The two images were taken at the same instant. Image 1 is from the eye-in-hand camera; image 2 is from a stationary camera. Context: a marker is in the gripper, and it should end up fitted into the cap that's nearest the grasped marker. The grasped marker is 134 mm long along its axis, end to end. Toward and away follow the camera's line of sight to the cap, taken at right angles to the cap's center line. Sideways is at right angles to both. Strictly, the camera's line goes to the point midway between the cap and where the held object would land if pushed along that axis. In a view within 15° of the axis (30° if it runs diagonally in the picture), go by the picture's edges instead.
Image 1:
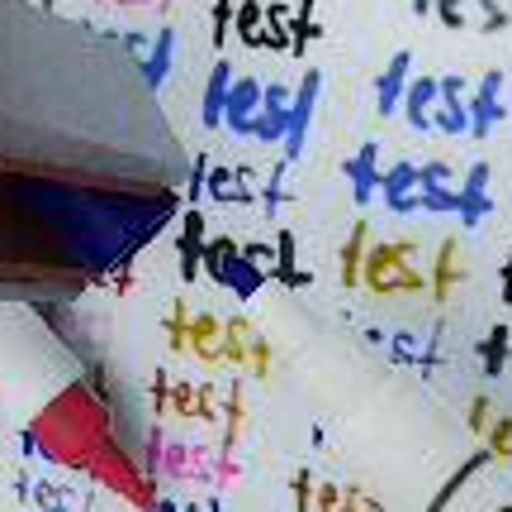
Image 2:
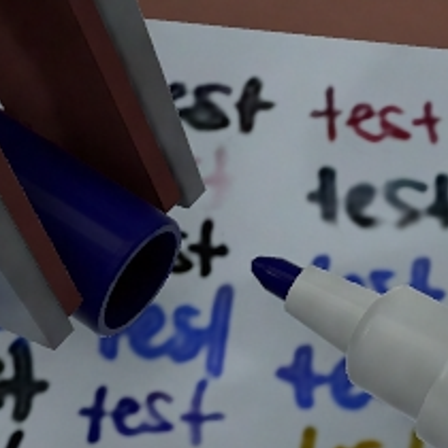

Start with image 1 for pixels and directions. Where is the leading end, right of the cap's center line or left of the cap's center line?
right

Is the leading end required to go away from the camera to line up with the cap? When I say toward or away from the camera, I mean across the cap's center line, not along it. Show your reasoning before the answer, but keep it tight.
Image 1: leading end at x=222, y=253, cap at x=142, y=241
Image 2: leading end at x=250, y=260, cap at x=140, y=280
Let g be the gap along the axis, d the offset away from image 1's camera, and s the offset to the right in image 1
s ≈ 6.9 mm
In image 1 it looks 8.4 mm out along the axis: 0.99 g + 0.11 d = 8.4
In image 2 it looks -9.1 mm across the axis (down is positive): 0.8 d - 0.6 s = -9.1
Solving: g = 9.2 mm, d = -6.2 mm
Answer: yes

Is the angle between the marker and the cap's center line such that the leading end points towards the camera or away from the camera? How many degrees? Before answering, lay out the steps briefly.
If it were straight, the marker would be seen about 87° from end-on
It's seen about 83° from end-on
Its rear end leans 87 - 83 = 4° towards the camera, so its leading end points away from the camera
Answer: 4° away
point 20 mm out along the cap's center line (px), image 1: x=240, y=348
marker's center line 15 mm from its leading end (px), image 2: x=360, y=323
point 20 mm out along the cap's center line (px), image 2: x=278, y=373
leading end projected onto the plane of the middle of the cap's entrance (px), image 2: x=188, y=220
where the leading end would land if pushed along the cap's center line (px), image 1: x=176, y=202

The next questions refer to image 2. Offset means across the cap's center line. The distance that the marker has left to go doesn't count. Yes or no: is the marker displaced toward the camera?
No

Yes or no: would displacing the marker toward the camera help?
Yes

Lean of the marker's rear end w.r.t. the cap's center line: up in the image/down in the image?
up

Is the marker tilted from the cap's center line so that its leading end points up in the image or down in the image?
down
